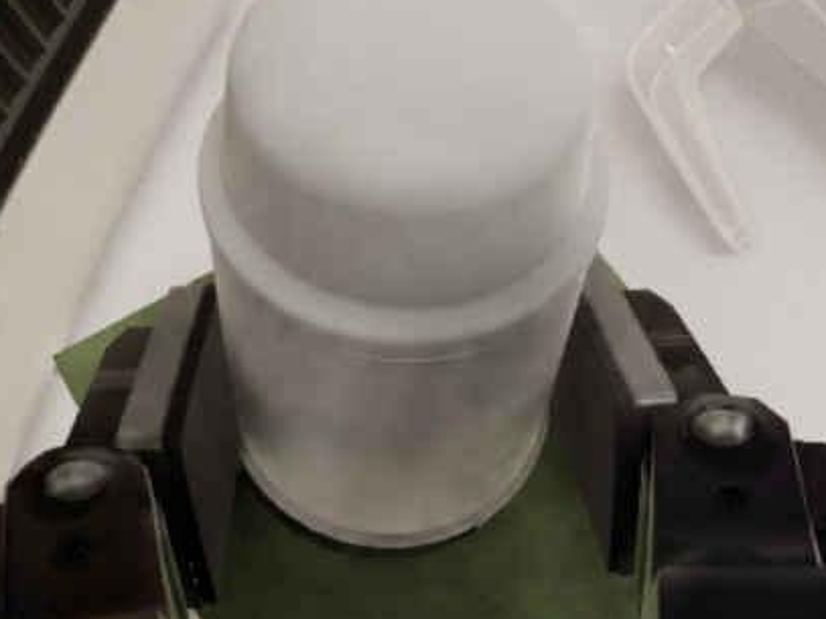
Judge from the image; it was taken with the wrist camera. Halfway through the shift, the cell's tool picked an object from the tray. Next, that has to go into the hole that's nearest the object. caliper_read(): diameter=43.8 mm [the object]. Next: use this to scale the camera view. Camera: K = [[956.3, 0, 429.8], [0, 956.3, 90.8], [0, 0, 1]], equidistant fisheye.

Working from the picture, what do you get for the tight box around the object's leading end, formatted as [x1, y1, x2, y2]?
[228, 263, 544, 550]

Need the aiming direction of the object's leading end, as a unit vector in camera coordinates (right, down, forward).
[-0.08, 0.66, 0.75]

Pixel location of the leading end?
(387, 397)

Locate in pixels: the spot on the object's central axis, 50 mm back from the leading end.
(409, 185)

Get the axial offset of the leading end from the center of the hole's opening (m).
0.0053 m

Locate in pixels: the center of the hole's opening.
(382, 404)

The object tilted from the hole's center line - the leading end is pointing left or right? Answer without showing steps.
Right

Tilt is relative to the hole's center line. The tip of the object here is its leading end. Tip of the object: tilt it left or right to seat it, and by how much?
Left by 3°

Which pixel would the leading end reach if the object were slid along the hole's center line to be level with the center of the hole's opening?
(385, 407)

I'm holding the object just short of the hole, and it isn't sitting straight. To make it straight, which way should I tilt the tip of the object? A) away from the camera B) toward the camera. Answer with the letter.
A

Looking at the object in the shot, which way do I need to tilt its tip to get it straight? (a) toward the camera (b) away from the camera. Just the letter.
b

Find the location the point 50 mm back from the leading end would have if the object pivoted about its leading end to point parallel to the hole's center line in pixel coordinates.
(424, 249)

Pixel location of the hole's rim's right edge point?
(534, 437)

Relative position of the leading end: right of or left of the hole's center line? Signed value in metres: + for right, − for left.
0.0006

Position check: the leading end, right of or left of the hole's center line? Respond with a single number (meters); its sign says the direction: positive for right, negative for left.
0.0006
